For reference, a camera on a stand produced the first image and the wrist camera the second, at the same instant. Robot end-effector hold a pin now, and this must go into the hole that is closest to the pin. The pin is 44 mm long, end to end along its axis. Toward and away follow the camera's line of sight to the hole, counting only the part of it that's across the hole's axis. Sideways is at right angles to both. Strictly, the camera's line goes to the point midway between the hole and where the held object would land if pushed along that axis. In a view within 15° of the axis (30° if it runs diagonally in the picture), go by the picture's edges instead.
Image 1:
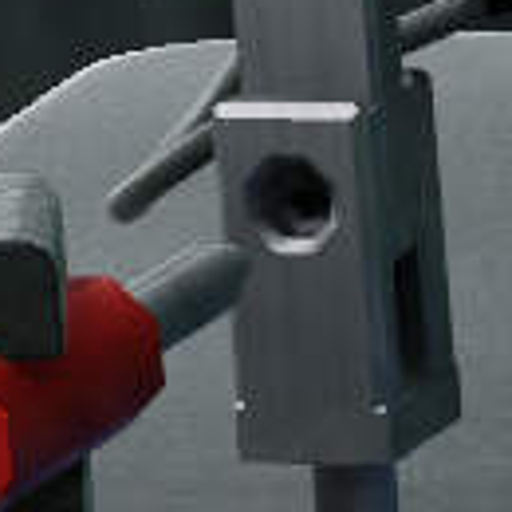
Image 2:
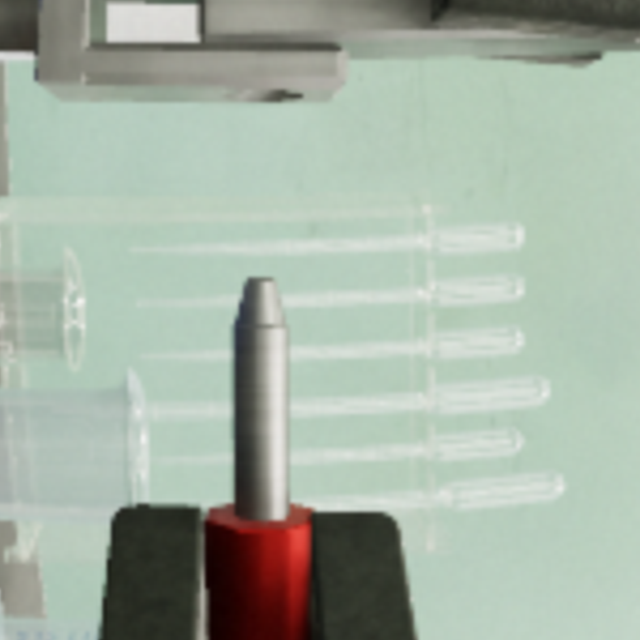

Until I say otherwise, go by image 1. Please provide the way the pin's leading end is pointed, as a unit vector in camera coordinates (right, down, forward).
[0.44, -0.31, 0.84]
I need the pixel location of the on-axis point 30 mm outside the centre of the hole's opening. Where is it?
(97, 313)
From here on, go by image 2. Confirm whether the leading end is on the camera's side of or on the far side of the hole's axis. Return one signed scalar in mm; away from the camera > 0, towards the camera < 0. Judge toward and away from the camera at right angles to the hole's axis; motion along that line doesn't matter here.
3.2
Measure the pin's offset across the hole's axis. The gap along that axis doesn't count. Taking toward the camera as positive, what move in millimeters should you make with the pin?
3.2 mm
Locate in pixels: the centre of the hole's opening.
(263, 94)
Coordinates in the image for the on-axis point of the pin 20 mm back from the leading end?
(261, 496)
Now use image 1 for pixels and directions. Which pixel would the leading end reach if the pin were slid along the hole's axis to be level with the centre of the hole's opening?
(333, 207)
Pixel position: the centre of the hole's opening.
(291, 203)
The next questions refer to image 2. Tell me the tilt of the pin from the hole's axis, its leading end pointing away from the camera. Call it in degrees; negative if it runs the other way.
-1.1
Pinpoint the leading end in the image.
(260, 277)
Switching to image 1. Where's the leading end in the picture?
(234, 264)
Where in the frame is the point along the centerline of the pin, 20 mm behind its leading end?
(105, 343)
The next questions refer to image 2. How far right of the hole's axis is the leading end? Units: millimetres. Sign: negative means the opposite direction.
-0.2
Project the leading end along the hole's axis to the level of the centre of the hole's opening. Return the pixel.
(260, 99)
